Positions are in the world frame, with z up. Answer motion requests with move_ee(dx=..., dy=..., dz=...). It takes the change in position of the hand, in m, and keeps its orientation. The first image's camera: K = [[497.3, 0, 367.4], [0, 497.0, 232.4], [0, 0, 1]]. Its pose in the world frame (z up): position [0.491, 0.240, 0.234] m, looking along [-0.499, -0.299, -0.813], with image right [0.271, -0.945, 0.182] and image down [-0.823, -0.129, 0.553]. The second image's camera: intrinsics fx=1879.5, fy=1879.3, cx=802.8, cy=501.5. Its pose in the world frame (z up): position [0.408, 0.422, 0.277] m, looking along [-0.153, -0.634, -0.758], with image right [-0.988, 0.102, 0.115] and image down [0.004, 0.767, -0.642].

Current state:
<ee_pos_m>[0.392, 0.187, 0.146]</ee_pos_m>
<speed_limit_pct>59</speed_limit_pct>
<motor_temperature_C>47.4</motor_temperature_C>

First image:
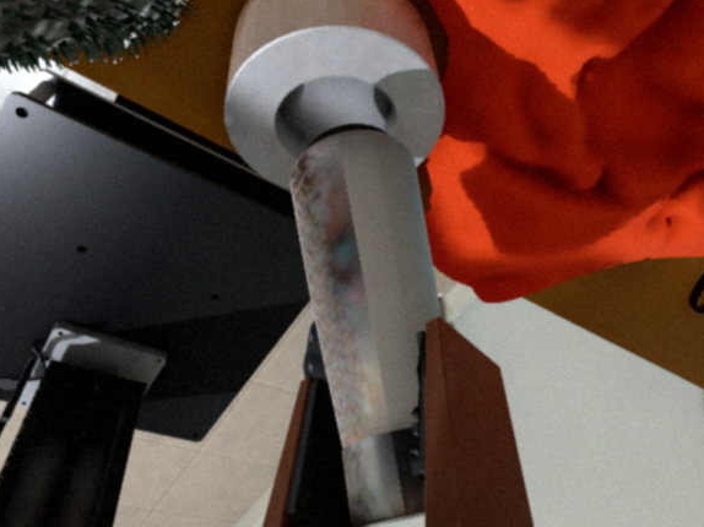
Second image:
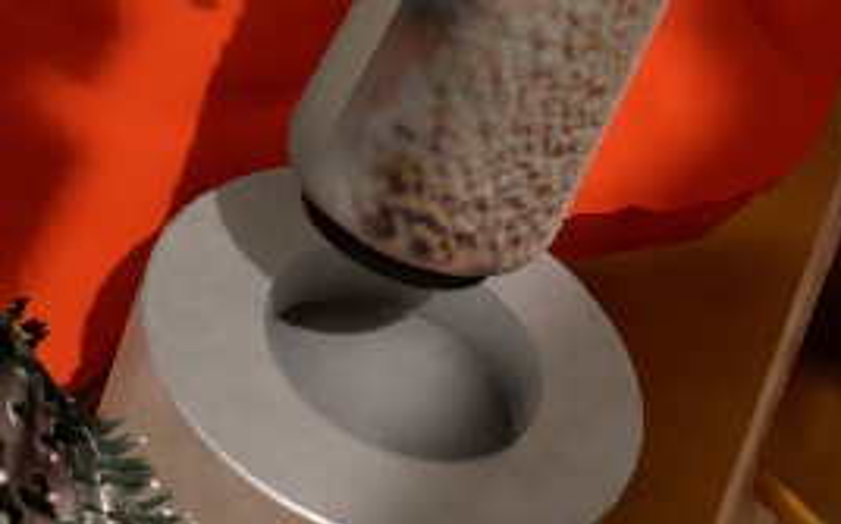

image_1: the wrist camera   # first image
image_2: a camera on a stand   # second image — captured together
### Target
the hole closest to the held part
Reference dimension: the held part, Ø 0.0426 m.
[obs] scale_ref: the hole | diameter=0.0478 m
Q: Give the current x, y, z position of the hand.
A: [0.392, 0.187, 0.146]
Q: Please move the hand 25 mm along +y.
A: move_ee(dx=0.000, dy=0.025, dz=0.000)
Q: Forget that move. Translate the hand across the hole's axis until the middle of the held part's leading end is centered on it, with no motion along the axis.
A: move_ee(dx=-0.009, dy=0.001, dz=-0.003)
